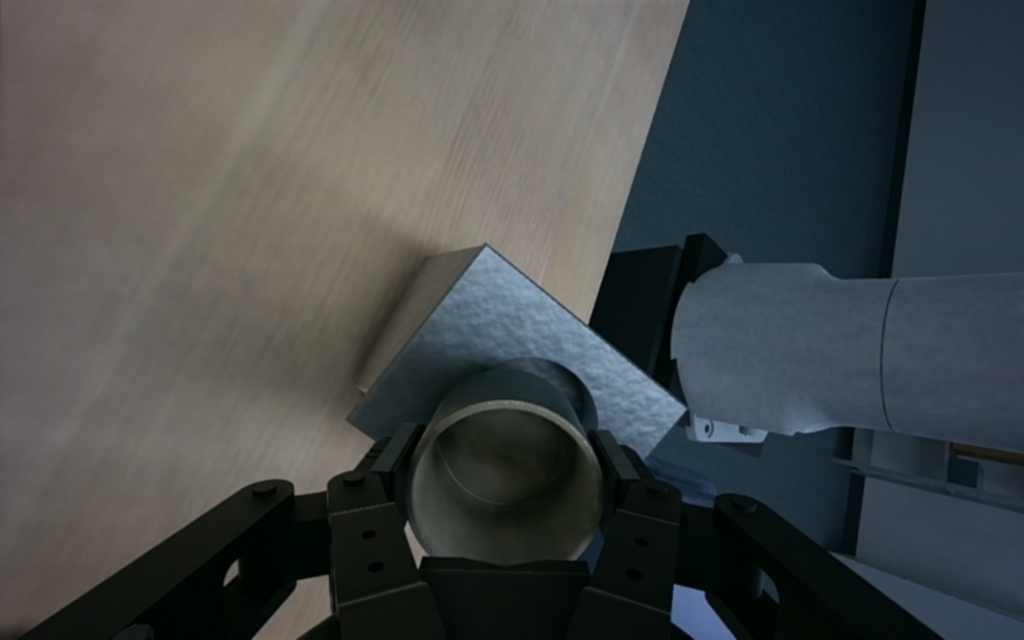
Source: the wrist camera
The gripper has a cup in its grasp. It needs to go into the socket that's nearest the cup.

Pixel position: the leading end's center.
[505, 441]
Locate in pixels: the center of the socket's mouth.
[526, 428]
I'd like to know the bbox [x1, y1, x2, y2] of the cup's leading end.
[430, 367, 580, 511]
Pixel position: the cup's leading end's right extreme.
[579, 426]
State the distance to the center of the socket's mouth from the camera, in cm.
18.2 cm
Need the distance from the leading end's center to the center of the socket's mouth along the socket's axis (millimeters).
13.1
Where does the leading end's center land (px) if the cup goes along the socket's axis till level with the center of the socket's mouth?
[503, 427]
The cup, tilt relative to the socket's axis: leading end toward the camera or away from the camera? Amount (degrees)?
1° away
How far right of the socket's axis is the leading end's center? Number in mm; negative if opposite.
-8.8
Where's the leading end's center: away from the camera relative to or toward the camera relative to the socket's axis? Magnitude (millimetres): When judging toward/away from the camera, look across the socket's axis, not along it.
2.4 mm toward
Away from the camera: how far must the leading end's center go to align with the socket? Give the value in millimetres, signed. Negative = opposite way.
+2.4
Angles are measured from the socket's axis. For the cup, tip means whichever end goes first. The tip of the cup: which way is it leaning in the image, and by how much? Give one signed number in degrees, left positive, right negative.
-4°
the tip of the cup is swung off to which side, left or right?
right
